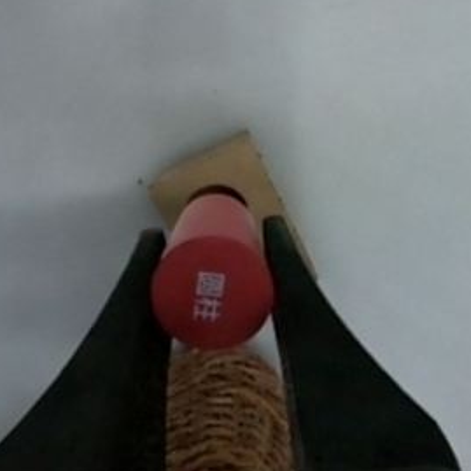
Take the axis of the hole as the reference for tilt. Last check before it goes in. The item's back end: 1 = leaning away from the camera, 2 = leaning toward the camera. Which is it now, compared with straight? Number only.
2
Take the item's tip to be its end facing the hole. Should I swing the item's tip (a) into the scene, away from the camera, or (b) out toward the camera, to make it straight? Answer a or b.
b
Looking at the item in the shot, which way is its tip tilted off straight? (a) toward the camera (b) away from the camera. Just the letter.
b
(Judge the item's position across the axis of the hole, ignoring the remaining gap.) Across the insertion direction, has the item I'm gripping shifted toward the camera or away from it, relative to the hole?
It has shifted toward the camera.
